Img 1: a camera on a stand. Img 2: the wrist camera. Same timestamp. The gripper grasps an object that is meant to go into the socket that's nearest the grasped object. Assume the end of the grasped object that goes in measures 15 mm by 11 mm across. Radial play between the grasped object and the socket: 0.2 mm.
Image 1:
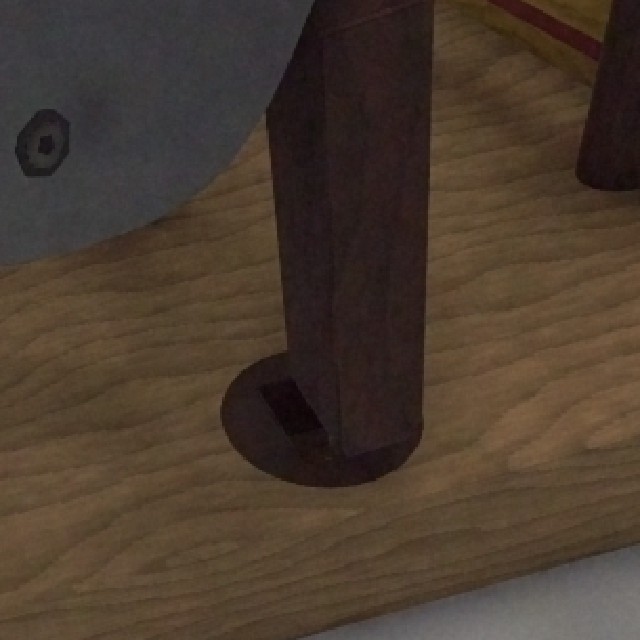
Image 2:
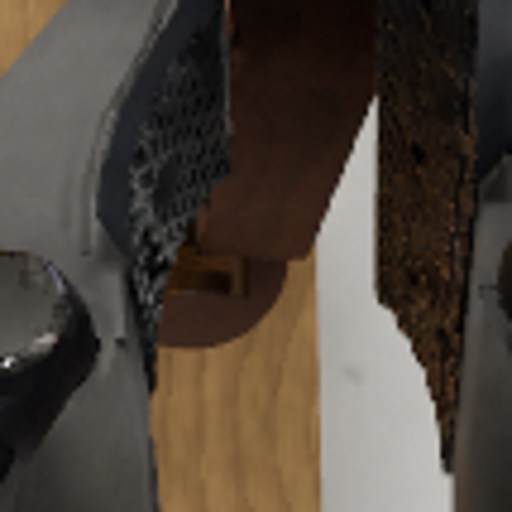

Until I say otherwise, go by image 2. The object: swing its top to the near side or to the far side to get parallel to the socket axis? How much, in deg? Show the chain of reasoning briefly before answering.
Leading end at (250, 227)
50 mm back along its center line: (290, 81)
If it were straight, that would be at (290, 54)
The difference has a component of 26.2 px to the near side
At about 8.28 px/mm, that's 26.2 / 8.28 = 3.2 mm
Its top leans asin(3.2 / 50) = 4° that way, so its leading end points to the far side
Answer: 4° to the far side
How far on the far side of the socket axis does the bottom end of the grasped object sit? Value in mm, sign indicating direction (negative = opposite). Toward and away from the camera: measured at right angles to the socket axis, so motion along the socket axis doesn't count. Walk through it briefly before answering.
Image 2: leading end at (250, 227), socket at (190, 250)
Image 1: leading end at (353, 416), socket at (318, 412)
Let g be the gap along the axis, d the offset away from image 2's camera, and s the offset to the right in image 2
s ≈ 7.7 mm
In image 2 it looks 4.2 mm out along the axis: 0.35 g + 0.93 d - 0.05 s = 4.2
In image 1 it looks -0.2 mm out along the axis: 0.68 g + 0.22 d - 0.7 s = -0.2
Solving: g = 6.9 mm, d = 2.3 mm
Answer: +2.3
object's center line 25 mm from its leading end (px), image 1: (348, 278)
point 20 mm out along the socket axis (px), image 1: (320, 310)
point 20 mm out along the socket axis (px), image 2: (197, 194)
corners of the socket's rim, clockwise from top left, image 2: (135, 208), (246, 212), (245, 294), (130, 290)
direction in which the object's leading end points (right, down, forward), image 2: [-0.12, 0.45, 0.89]
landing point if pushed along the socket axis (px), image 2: (246, 245)
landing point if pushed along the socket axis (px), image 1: (352, 449)
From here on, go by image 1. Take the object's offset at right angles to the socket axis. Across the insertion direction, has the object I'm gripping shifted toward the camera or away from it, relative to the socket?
It has shifted toward the camera.
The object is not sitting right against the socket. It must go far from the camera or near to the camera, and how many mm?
Far from the camera, by 6.5 mm.
